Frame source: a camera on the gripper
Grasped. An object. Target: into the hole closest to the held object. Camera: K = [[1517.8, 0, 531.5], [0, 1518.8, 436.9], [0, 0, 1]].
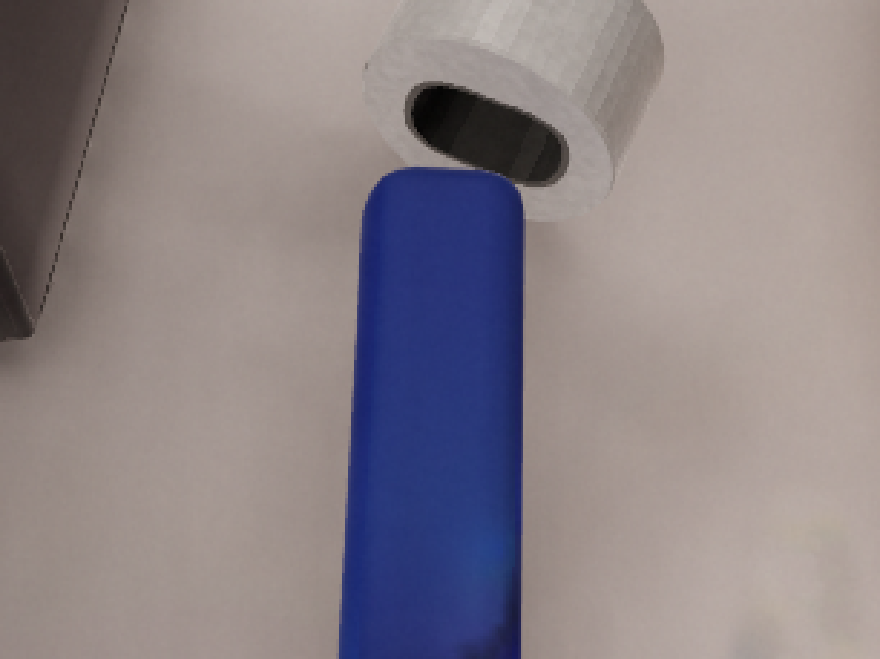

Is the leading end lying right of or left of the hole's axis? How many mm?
Left, 2.1 mm

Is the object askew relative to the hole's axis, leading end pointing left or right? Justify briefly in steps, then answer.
Leading end at [444, 178]
50 mm back along its center line: [431, 589]
If it were straight, that would be at [258, 548]
The difference has a component of 172.7 px right
At about 9.47 px/mm, that's 172.7 / 9.47 = 18.2 mm
Its tail end leans asin(18.2 / 50) = 21° that way, so its leading end points left
Final answer: Left
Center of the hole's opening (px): [485, 135]
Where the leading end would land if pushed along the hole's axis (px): [474, 118]
